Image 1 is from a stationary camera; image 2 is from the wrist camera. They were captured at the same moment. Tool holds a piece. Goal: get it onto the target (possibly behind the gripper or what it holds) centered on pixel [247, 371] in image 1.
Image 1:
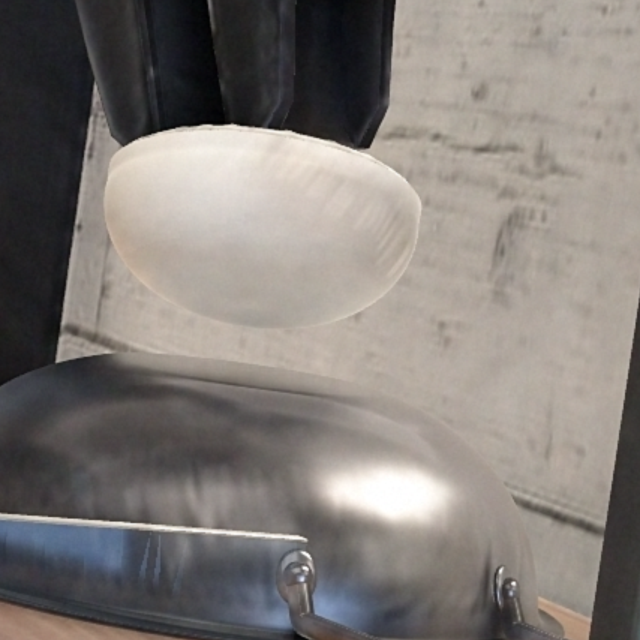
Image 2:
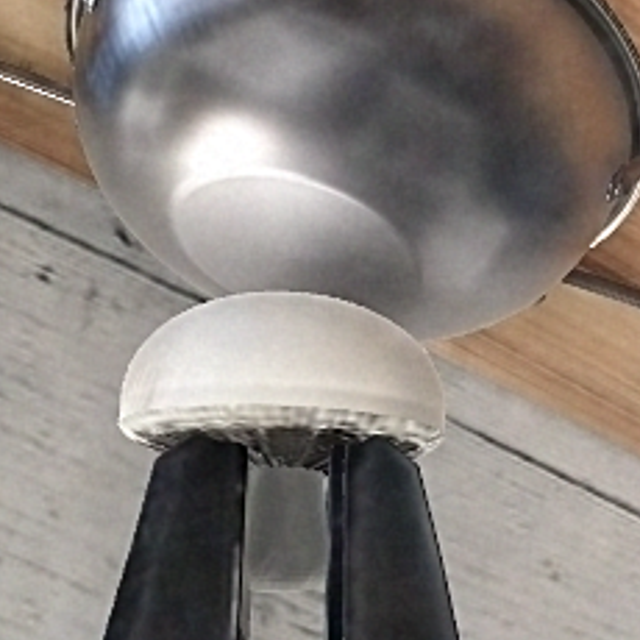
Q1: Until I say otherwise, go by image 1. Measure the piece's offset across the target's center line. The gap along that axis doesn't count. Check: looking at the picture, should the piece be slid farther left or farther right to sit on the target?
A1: Farther right
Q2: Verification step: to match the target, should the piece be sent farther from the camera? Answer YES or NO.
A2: NO
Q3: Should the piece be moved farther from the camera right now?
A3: No
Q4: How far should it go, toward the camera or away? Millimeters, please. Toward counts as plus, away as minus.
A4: +1.2 mm
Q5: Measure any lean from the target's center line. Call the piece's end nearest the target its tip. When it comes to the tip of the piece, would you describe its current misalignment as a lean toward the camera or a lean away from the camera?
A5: Toward
